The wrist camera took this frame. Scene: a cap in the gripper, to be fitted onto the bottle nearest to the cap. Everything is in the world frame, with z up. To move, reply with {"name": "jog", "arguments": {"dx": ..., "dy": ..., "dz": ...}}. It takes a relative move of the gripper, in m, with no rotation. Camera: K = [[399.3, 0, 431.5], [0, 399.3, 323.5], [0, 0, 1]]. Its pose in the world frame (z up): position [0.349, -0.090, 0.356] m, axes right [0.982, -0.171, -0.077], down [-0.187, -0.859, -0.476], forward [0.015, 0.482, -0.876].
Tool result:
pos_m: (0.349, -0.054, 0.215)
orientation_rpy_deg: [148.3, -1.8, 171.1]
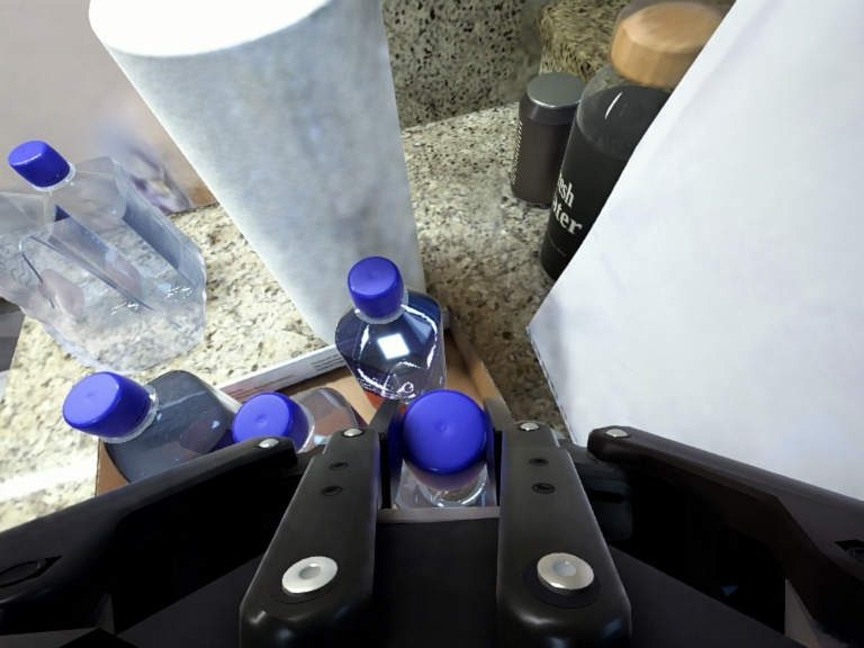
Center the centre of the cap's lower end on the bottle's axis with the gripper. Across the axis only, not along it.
{"name": "jog", "arguments": {"dx": 0.000, "dy": 0.000, "dz": 0.000}}
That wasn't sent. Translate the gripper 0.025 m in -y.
{"name": "jog", "arguments": {"dx": 0.000, "dy": -0.025, "dz": 0.000}}
